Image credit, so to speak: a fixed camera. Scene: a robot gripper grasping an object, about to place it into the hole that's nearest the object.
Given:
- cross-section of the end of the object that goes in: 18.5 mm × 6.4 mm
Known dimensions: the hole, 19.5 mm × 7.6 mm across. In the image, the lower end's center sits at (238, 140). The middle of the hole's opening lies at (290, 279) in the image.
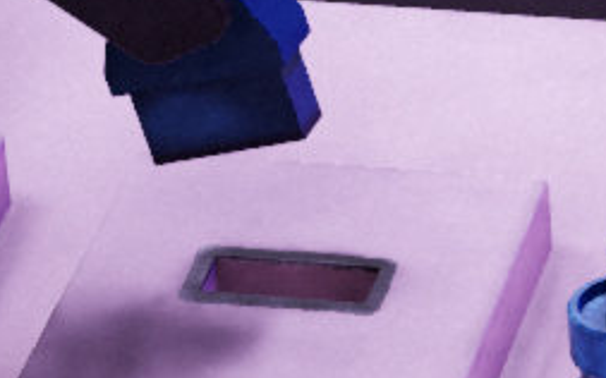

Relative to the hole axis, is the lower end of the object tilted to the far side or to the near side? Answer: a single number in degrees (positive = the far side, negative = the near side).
-11
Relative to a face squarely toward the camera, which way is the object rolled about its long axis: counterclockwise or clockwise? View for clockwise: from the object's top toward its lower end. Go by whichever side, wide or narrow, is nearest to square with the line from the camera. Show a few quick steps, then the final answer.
Across its lower end, its midline runs from (164, 153) to (313, 127)
Square to the camera, that would run from (159, 168) to (317, 112)
So it's rolled about 27° clockwise
Answer: clockwise
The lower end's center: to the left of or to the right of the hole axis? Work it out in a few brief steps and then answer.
Lower end at (238, 140), hole at (290, 279)
Gap along the axis ≈ 18.5 mm
Pushed straight in, it lands at (251, 280)
Its miss has a component of 38.4 px left
Scale that way ≈ 8.93 px/mm
Offset = 38.4 / 8.93 = 4.3 mm
Answer: left
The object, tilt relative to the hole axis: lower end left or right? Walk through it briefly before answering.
Lower end at (238, 140)
10 mm back along its center line: (210, 60)
If it were straight, that would be at (231, 62)
The difference has a component of 21.3 px left
At about 9.11 px/mm, that's 21.3 / 9.11 = 2.3 mm
Its top leans asin(2.3 / 10) = 13° that way, so its lower end points right
Answer: right
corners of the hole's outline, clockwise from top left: (215, 254), (382, 267), (365, 303), (197, 290)
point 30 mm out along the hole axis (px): (270, 49)
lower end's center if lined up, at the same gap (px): (277, 138)
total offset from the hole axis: 4.3 mm
